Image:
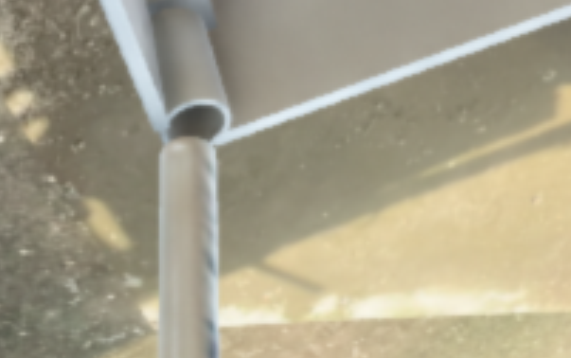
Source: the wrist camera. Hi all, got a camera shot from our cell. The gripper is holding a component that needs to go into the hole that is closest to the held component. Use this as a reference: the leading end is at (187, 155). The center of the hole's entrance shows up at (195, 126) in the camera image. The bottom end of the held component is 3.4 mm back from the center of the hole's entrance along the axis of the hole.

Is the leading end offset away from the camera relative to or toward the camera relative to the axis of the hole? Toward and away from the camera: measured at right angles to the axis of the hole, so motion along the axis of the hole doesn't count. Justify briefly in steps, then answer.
Leading end at (187, 155), hole at (195, 126)
Gap along the axis ≈ 3.4 mm
Pushed straight in, it lands at (185, 144)
Its miss has a component of 13.8 px away from the camera
Scale that way ≈ 2.65 px/mm
Offset = 13.8 / 2.65 = 5.2 mm
Answer: Away
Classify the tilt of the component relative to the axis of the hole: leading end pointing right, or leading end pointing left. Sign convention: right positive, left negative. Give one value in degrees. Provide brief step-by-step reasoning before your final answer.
Leading end at (187, 155)
50 mm back along its center line: (188, 326)
If it were straight, that would be at (233, 321)
The difference has a component of 43.8 px left
At about 4.25 px/mm, that's 43.8 / 4.25 = 10.3 mm
Its rear end leans asin(10.3 / 50) = 12° that way, so its leading end points right
Answer: 12
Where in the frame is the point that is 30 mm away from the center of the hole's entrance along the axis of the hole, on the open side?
(222, 224)
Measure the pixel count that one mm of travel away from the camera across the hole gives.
2.7
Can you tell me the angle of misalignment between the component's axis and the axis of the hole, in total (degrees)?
12°
